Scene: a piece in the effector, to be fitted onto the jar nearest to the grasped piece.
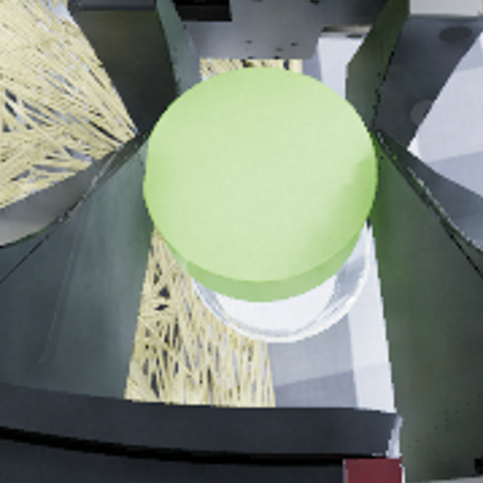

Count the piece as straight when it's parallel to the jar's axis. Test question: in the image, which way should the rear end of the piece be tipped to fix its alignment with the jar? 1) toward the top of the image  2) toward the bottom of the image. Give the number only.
2
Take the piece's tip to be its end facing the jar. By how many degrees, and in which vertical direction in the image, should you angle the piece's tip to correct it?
8° up
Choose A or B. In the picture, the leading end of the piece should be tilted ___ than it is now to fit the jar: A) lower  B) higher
B
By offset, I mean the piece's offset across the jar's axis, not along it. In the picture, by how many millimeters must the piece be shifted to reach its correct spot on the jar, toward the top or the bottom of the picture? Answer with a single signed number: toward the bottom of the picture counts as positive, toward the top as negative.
+8.7 mm
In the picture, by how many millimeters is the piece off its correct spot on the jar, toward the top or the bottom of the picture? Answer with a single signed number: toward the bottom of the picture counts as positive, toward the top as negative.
-8.7 mm
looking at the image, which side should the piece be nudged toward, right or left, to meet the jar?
right
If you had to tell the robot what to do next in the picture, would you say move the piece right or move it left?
I'd say move it right.
